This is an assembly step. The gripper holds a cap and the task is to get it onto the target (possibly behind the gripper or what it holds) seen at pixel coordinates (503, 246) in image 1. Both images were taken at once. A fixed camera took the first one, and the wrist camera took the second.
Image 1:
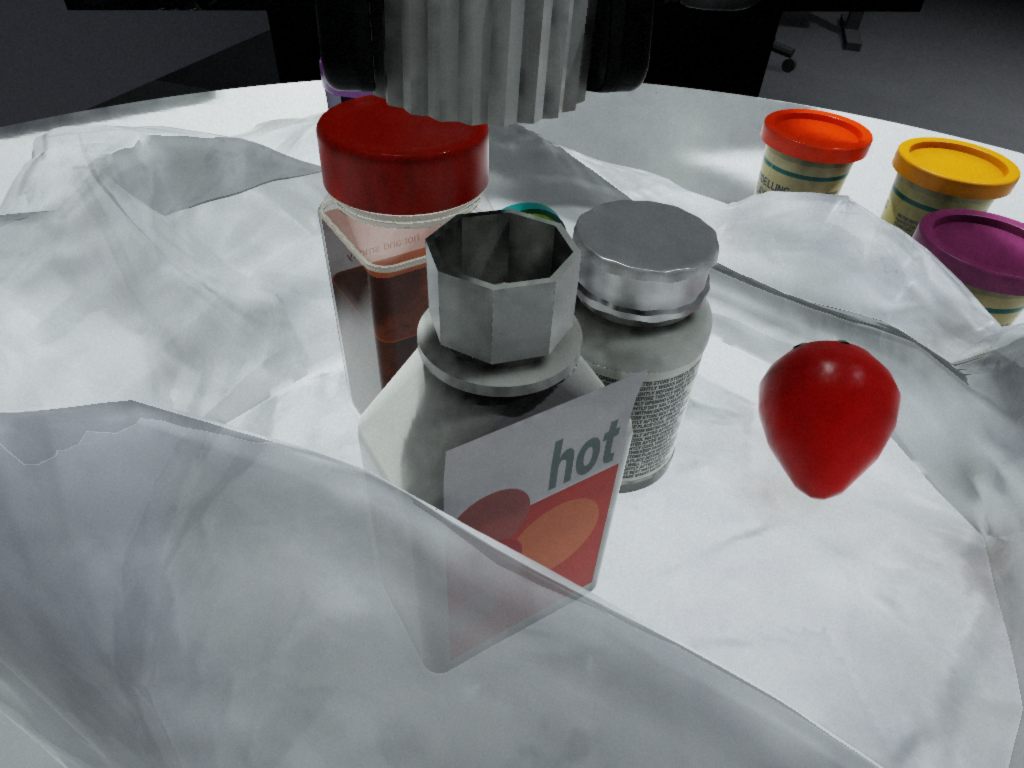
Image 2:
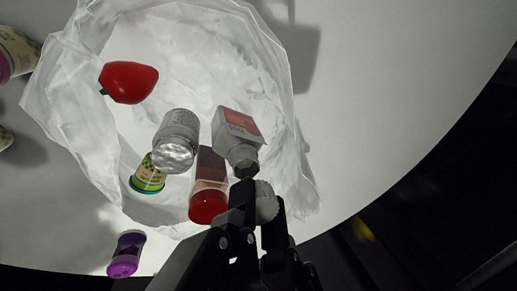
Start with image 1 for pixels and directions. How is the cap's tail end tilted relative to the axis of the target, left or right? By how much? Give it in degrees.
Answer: 2 deg right
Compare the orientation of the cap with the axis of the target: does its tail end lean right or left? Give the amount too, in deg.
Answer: 2 deg right
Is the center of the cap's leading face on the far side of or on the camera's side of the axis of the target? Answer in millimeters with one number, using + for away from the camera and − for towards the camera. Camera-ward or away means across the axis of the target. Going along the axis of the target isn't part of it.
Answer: 2.2
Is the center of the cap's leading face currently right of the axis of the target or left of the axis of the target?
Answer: Left
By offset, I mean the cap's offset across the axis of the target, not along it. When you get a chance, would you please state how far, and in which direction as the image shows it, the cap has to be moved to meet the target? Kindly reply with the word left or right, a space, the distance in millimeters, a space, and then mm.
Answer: right 4.8 mm
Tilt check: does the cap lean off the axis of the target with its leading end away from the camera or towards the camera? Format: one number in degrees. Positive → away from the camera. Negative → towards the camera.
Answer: 0
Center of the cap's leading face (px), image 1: x=477, y=82
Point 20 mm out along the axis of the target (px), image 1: x=507, y=133
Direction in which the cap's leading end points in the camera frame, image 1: [-0.07, 0.73, 0.68]
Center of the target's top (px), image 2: x=246, y=169
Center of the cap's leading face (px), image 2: x=253, y=194
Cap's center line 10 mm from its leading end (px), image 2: x=256, y=203
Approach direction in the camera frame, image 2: [-0.25, -0.53, 0.81]
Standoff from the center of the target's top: 26.6 mm
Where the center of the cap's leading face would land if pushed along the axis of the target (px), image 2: x=247, y=173
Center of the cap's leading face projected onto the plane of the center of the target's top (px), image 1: x=476, y=239
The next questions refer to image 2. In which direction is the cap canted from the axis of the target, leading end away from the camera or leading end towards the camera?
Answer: Away
